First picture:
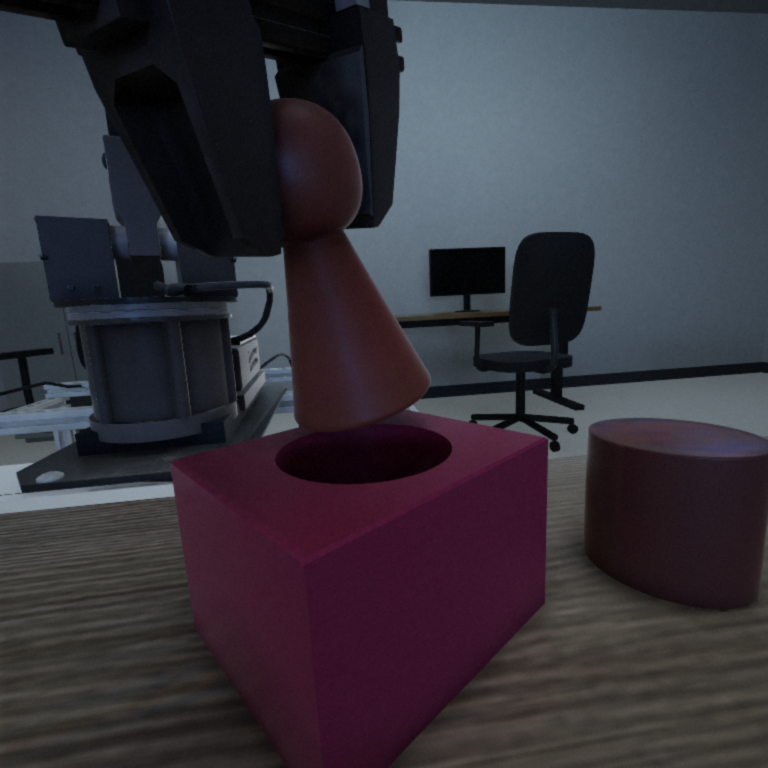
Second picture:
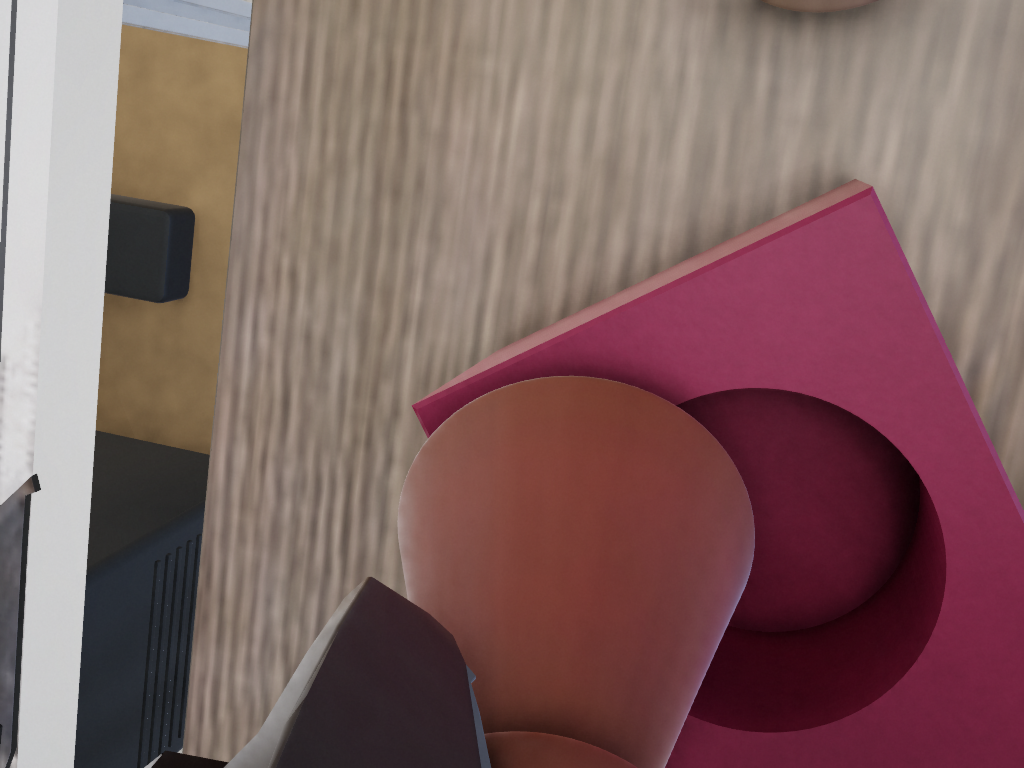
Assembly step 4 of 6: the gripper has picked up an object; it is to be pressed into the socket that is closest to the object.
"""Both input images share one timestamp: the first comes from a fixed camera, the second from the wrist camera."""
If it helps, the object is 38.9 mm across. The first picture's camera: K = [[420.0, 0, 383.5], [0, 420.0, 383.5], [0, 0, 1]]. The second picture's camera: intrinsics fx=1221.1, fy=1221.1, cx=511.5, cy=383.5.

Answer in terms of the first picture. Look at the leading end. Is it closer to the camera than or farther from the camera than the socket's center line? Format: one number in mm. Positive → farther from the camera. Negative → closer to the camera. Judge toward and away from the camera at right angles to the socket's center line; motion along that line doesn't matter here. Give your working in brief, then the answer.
The first picture: leading end at (363, 397), socket at (364, 448)
The second picture: leading end at (574, 532), socket at (756, 564)
Let g be the gap along the axis, d the offset away from the first picture's camera, and s the offset to the right in the first picture
s ≈ 0.6 mm
In the first picture it looks 13.9 mm out along the axis: 0.95 g + 0.32 d = 13.9
In the second picture it looks -20.0 mm across the axis (right is positive): -0.99 d + 0.15 s = -20.0
Solving: g = 7.8 mm, d = 20.3 mm
=> 20.3
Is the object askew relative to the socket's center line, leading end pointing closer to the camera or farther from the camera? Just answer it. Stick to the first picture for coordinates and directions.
Farther
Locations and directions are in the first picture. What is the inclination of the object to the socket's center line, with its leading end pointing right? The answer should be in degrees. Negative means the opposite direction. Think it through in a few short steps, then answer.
Leading end at (363, 397)
50 mm back along its center line: (304, 210)
If it were straight, that would be at (351, 208)
The difference has a component of 45.8 px left
At about 4.05 px/mm, that's 45.8 / 4.05 = 11.3 mm
Its back end leans asin(11.3 / 50) = 13° that way, so its leading end points right
=> 13
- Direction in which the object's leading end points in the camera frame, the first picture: [0.26, 0.90, 0.35]
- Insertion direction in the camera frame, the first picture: [0.05, 0.98, 0.18]
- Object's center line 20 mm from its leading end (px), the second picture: (561, 644)
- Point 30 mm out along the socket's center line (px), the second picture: (745, 671)
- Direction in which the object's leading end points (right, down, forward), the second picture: [0.11, -0.43, 0.90]
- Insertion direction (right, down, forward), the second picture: [0.23, -0.18, 0.96]
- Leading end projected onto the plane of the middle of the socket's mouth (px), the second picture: (586, 512)
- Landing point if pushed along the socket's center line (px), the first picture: (365, 424)
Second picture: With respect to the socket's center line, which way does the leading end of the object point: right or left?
Left
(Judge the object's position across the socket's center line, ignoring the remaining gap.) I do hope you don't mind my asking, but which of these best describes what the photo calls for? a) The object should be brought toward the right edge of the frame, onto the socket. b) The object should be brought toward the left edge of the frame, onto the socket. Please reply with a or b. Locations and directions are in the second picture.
a
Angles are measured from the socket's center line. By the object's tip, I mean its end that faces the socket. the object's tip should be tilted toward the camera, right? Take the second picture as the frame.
no
